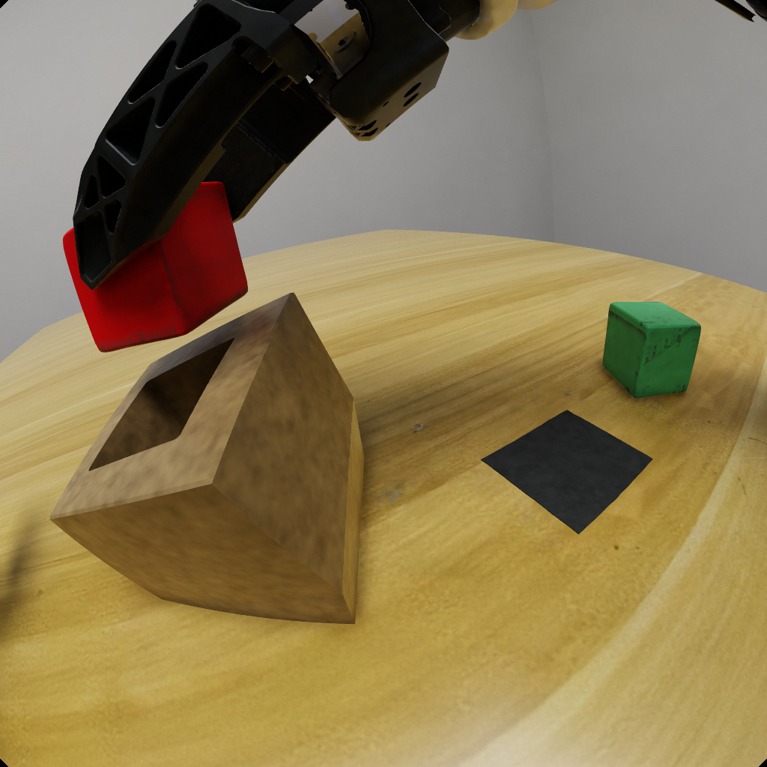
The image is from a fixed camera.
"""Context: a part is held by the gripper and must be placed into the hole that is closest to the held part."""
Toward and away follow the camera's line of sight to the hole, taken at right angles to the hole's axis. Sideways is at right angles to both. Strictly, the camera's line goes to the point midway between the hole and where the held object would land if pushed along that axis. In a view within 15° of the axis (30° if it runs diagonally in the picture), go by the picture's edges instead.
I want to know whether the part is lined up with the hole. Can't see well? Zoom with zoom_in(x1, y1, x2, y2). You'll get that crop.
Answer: zoom_in(60, 210, 380, 530)
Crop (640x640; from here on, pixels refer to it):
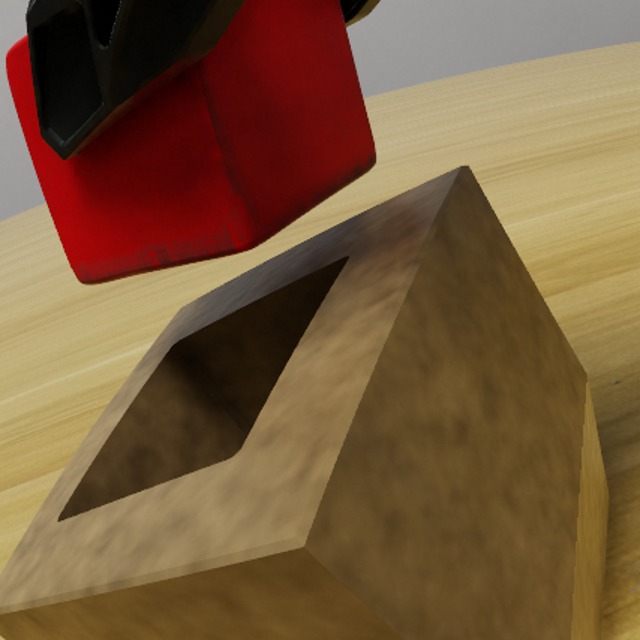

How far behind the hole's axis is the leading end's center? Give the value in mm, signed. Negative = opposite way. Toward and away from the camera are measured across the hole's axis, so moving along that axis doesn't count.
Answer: +22.3

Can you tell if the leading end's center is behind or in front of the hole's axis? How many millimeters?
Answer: 22.3 mm behind

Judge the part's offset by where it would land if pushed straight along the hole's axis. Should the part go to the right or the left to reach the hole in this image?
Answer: The left

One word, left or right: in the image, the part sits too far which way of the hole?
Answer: right

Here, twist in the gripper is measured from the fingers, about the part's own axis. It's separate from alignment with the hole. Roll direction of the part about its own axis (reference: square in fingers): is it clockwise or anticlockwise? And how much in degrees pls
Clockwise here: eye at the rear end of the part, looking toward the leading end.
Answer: 5° clockwise

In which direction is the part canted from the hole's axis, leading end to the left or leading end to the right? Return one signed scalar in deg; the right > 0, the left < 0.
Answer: -15

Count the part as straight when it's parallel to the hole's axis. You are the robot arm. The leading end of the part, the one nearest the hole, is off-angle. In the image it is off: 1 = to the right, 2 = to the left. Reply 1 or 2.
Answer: 2

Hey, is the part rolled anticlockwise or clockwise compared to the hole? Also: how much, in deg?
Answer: 6° clockwise

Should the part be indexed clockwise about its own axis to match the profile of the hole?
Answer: No

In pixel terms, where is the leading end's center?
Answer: (230, 223)

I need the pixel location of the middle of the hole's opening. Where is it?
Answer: (196, 385)

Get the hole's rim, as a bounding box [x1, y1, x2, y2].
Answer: [54, 253, 352, 523]

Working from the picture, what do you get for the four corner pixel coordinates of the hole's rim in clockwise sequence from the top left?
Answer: (174, 343), (352, 253), (237, 455), (54, 523)

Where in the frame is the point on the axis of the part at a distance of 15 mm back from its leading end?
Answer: (202, 136)

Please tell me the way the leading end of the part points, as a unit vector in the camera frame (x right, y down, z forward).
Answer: [0.16, 0.87, 0.47]

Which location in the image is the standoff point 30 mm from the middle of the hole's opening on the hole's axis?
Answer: (65, 210)

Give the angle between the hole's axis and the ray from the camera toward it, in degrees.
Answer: 74

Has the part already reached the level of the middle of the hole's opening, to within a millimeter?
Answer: No

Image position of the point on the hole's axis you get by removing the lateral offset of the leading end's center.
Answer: (147, 323)

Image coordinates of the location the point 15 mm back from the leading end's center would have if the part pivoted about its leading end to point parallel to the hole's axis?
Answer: (181, 148)

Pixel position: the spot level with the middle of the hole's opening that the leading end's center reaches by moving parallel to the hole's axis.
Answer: (267, 276)
